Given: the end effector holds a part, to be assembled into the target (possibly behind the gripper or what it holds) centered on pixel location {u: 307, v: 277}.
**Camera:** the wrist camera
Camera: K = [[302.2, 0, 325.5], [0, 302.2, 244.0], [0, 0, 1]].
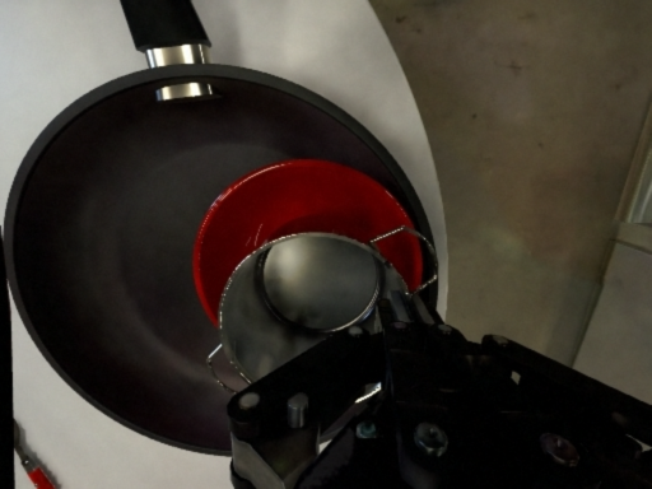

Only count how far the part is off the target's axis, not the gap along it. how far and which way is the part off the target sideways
9 mm right
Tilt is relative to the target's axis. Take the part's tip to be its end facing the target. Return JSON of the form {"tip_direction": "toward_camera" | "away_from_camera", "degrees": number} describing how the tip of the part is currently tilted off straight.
{"tip_direction": "away_from_camera", "degrees": 3.7}
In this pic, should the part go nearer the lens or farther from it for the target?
Farther
